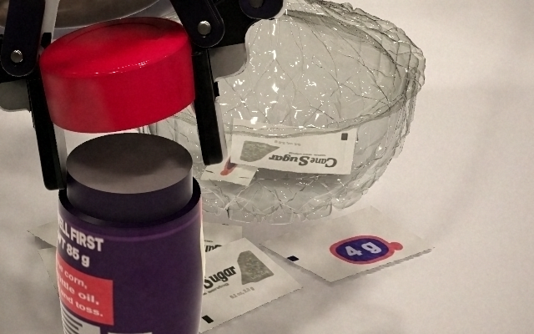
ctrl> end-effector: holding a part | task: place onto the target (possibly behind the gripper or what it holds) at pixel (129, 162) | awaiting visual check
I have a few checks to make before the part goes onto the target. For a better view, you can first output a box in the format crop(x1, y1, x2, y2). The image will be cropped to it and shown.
crop(10, 0, 280, 270)
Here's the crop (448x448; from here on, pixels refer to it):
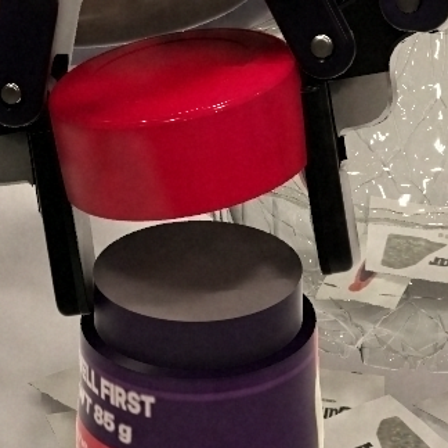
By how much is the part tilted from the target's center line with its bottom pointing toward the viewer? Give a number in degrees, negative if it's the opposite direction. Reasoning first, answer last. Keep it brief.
Bottom at (190, 168)
20 mm back along its center line: (171, 75)
If it were straight, that would be at (189, 77)
The difference has a component of 4.1 px away from the viewer
At about 2.2 px/mm, that's 4.1 / 2.2 = 1.9 mm
Its tail end leans asin(1.9 / 20) = 5° that way, so its bottom points toward the viewer
Answer: 5
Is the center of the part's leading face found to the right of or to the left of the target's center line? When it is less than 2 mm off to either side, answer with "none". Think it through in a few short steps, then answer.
Bottom at (190, 168), target at (197, 269)
Gap along the axis ≈ 19.7 mm
Pushed straight on, it lands at (191, 255)
Its miss has a component of 5.7 px to the left
Scale that way ≈ 4.98 px/mm
Offset = 5.7 / 4.98 = 1.1 mm
Answer: none
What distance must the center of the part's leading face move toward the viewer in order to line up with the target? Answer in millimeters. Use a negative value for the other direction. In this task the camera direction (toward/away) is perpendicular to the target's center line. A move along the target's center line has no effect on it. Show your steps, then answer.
Bottom at (190, 168), target at (197, 269)
Gap along the axis ≈ 19.7 mm
Pushed straight on, it lands at (191, 255)
Its miss has a component of 13.8 px away from the viewer
Scale that way ≈ 2.39 px/mm
Offset = 13.8 / 2.39 = 5.8 mm
Answer: 5.8
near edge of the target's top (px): (198, 321)
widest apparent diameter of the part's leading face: 253 px
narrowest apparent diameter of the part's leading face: 92 px
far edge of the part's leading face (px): (191, 122)
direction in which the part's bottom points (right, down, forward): [0.16, 0.90, 0.40]
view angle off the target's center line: 61°
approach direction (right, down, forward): [-0.02, 0.88, 0.48]
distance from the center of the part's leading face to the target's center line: 5.9 mm
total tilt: 11°
